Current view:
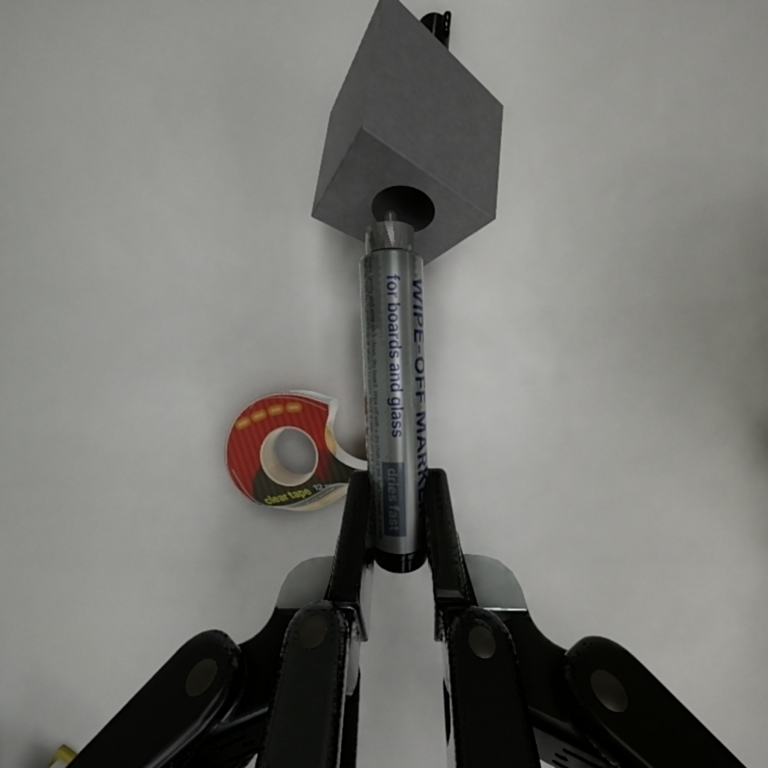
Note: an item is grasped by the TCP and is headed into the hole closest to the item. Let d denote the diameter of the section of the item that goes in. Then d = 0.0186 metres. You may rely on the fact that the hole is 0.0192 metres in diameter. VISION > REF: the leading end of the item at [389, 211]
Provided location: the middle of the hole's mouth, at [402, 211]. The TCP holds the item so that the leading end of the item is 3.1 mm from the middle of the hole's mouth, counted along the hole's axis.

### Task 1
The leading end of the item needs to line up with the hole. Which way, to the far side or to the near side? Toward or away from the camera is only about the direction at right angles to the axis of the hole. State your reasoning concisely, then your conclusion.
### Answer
Leading end at [389, 211], hole at [402, 211]
Gap along the axis ≈ 3.1 mm
Pushed straight in, it lands at [390, 201]
Its miss has a component of 8.1 px to the near side
Scale that way ≈ 2.53 px/mm
Offset = 8.1 / 2.53 = 3.2 mm
So: far side

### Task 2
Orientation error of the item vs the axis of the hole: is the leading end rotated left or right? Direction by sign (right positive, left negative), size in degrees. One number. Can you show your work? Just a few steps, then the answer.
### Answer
Leading end at [389, 211]
50 mm back along its center line: [395, 383]
If it were straight, that would be at [366, 379]
The difference has a component of 30.0 px right
At about 3.56 px/mm, that's 30.0 / 3.56 = 8.4 mm
Its back end leans asin(8.4 / 50) = 10° that way, so its leading end points left
So: -10

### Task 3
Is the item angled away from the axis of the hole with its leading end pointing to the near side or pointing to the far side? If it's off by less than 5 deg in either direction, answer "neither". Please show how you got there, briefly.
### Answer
If it were straight, the item would be seen about 50° from end-on
It's seen about 64° from end-on
Its back end leans 64 - 50 = 14° to the far side, so its leading end points to the near side
So: near side
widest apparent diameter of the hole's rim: 64 px
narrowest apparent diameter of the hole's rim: 47 px
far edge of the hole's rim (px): [399, 232]
